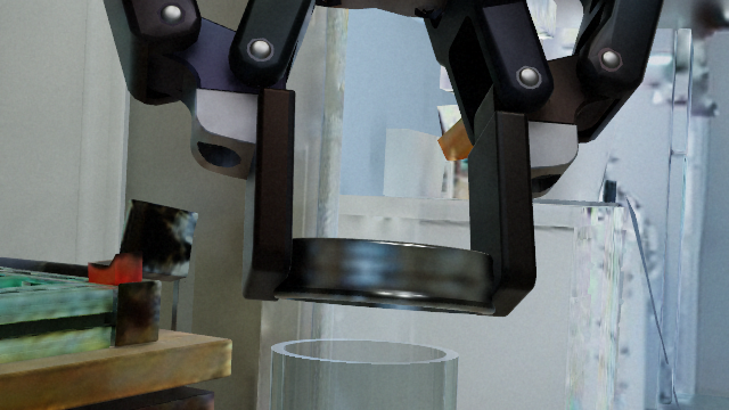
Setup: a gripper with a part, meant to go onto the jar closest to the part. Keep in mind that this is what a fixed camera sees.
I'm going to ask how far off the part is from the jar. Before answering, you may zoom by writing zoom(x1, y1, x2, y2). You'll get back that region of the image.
zoom(120, 10, 520, 410)
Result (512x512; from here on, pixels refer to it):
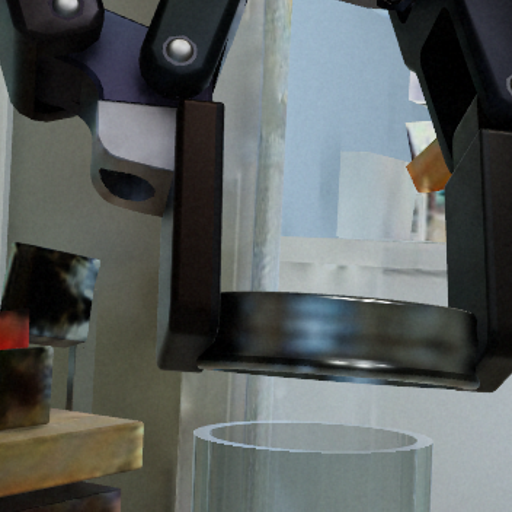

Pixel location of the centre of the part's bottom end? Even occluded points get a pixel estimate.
(337, 379)

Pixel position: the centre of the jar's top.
(313, 435)

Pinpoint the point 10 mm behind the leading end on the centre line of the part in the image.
(341, 314)

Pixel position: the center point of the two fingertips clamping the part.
(337, 372)

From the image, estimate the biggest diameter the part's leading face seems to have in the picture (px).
285 px

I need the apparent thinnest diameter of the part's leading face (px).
7 px

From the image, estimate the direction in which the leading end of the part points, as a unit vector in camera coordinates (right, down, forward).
[-0.08, 0.99, -0.11]

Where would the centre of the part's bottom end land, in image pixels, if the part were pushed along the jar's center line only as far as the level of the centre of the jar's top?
(335, 437)

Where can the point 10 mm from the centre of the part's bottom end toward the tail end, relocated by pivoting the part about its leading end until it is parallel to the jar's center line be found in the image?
(339, 314)

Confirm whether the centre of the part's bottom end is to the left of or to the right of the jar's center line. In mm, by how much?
Right, 3.4 mm

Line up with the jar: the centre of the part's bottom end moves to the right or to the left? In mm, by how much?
Left, 3.4 mm

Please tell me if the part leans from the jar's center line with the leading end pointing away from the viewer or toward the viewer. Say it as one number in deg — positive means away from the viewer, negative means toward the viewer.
-7

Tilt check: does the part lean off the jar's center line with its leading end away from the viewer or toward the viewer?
Toward

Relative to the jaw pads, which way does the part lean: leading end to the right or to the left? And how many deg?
Left, 1°

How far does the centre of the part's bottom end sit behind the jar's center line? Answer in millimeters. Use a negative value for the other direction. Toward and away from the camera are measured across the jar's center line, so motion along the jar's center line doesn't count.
-2.1

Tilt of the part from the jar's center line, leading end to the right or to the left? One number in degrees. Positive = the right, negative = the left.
-2
